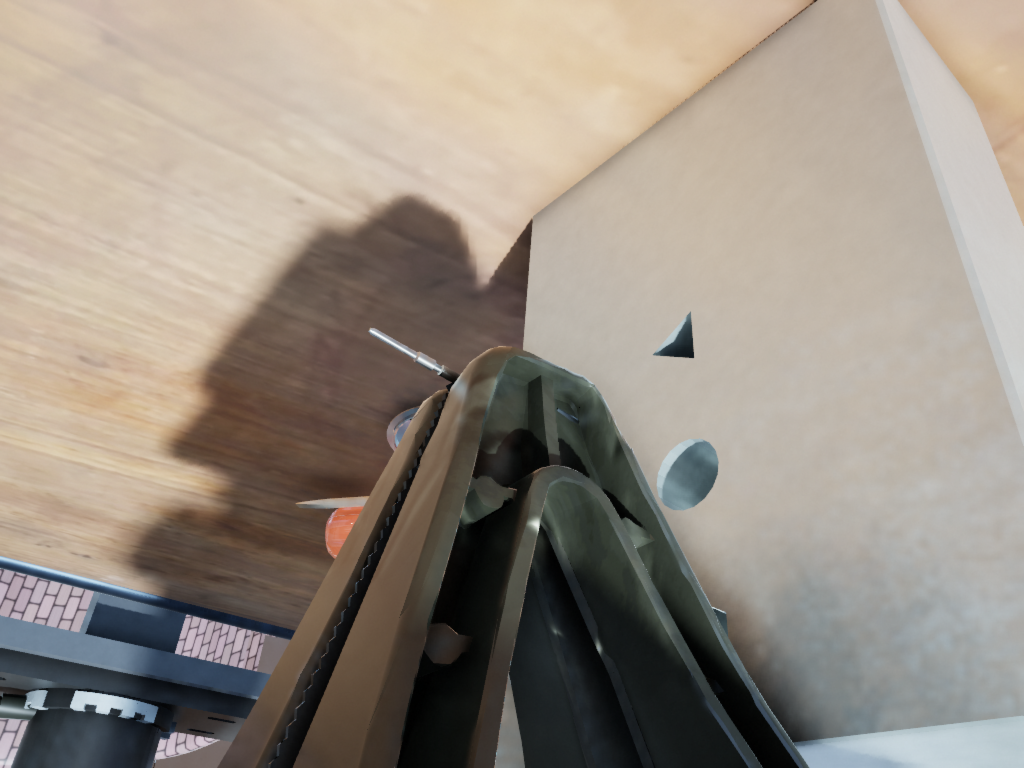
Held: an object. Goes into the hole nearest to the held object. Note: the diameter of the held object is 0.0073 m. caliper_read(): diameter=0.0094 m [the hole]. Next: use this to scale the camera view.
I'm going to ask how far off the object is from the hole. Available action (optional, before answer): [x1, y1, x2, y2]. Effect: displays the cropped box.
[210, 140, 780, 710]
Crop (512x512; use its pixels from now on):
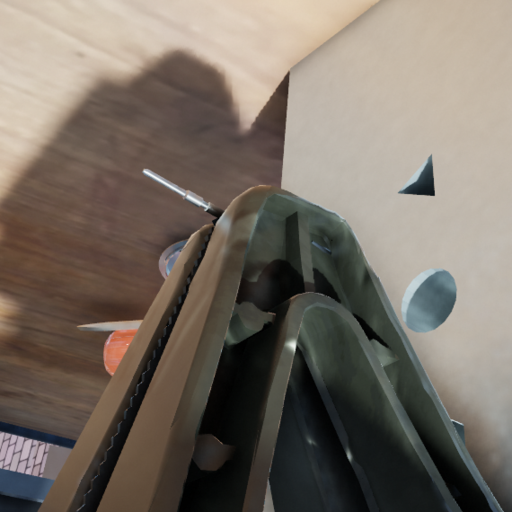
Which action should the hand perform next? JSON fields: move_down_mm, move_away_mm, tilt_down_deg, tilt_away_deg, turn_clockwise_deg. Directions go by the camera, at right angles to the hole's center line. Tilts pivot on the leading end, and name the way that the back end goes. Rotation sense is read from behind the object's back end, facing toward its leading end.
{"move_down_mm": -3.3, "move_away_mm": 4.3, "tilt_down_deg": 1, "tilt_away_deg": -7, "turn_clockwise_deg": 0}
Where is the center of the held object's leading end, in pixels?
[317, 269]
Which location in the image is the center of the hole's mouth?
[428, 299]
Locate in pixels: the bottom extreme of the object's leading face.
[301, 296]
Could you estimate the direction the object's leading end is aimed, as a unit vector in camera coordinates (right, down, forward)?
[0.78, 0.46, 0.42]
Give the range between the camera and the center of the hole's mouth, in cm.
10.1 cm
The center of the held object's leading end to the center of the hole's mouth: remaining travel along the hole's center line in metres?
0.022 m
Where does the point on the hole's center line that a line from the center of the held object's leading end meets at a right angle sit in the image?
[313, 233]
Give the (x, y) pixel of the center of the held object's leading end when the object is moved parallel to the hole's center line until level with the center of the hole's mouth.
[436, 333]
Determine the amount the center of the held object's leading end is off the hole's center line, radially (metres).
0.005 m
